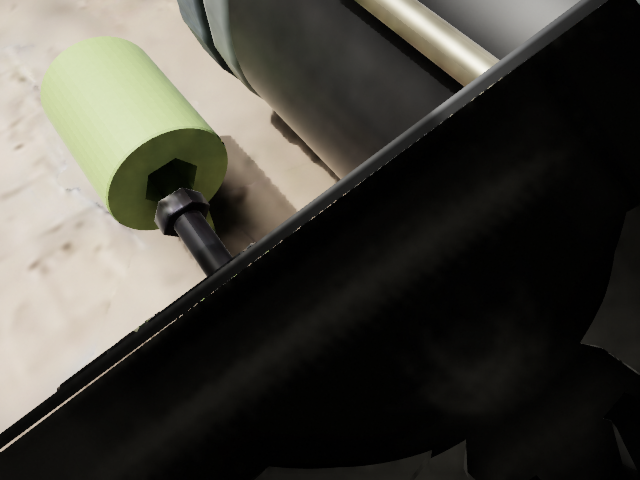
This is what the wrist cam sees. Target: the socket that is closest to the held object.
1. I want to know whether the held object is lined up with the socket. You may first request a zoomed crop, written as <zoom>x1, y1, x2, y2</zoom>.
<zoom>90, 90, 280, 280</zoom>
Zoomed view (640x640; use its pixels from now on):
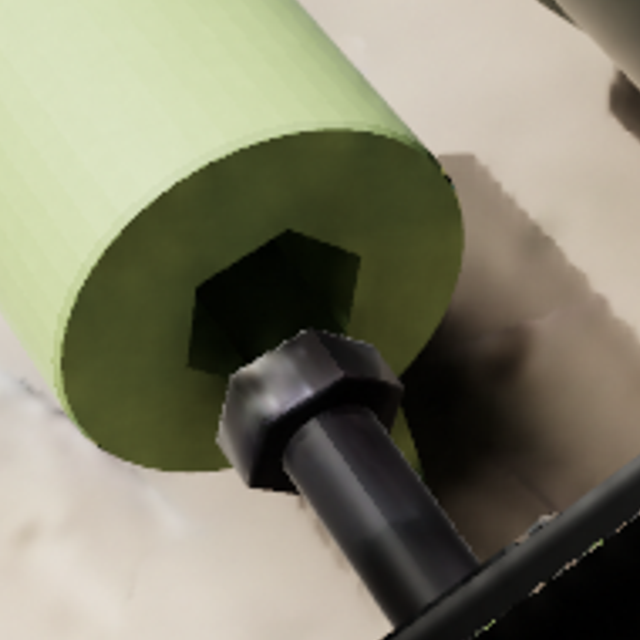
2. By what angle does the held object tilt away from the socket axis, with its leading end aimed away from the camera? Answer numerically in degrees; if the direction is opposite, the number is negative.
-4
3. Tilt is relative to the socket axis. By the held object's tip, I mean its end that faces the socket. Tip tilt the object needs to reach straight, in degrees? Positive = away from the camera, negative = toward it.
+4°
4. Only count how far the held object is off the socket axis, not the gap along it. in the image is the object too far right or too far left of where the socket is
too far left
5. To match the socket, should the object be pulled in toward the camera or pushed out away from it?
Pulled in
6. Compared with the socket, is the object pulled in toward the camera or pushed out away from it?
Pushed out
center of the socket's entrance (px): (275, 311)
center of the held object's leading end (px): (292, 388)
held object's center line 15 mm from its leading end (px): (396, 537)
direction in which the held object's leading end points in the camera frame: [-0.58, -0.72, 0.38]
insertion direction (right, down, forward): [-0.60, -0.67, 0.44]
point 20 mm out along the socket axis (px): (416, 496)
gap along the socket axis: 3.8 mm
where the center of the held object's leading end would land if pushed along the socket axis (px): (267, 355)
